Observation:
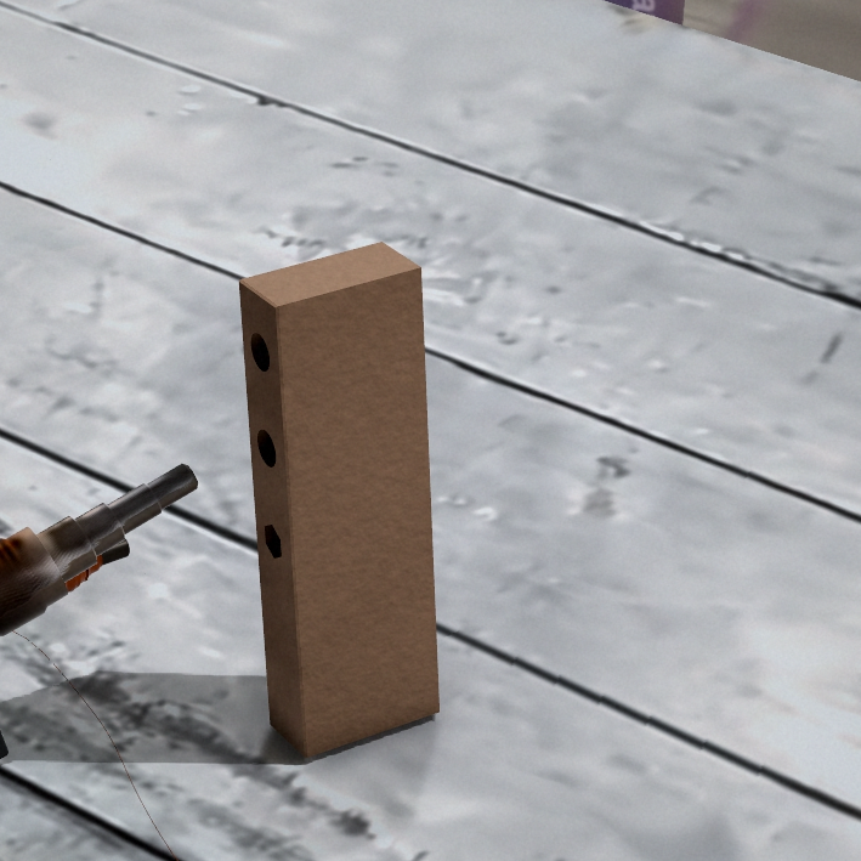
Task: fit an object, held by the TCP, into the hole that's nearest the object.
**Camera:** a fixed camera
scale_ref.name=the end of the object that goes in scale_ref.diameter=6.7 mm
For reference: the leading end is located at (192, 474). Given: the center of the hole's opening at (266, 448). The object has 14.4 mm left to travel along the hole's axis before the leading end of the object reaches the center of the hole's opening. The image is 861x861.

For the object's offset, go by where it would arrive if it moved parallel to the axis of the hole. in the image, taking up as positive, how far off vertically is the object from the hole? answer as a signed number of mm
-1 mm
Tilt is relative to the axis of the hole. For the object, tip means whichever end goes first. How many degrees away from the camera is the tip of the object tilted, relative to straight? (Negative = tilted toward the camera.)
-12°
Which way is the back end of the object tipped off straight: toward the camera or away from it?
The back end is tipped away from the camera.
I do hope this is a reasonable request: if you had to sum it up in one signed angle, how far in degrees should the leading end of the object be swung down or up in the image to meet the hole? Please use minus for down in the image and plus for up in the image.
-14°
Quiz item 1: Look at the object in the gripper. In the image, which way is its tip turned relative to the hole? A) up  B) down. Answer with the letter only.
A
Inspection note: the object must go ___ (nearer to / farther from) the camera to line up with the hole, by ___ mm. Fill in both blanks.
Nearer to, 5 mm
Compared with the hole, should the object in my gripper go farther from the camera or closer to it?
It should go closer to the camera.
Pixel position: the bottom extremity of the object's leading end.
(199, 487)
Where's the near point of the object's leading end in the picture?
(195, 474)
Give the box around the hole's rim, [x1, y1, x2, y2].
[257, 429, 276, 467]
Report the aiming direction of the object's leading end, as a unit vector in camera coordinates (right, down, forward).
[0.83, -0.50, 0.23]
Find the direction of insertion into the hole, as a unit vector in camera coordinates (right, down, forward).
[0.86, -0.26, 0.43]
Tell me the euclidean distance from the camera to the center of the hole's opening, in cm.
60.6 cm
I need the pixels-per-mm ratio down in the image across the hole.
5.2
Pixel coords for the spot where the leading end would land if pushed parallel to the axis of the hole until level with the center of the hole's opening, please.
(258, 454)
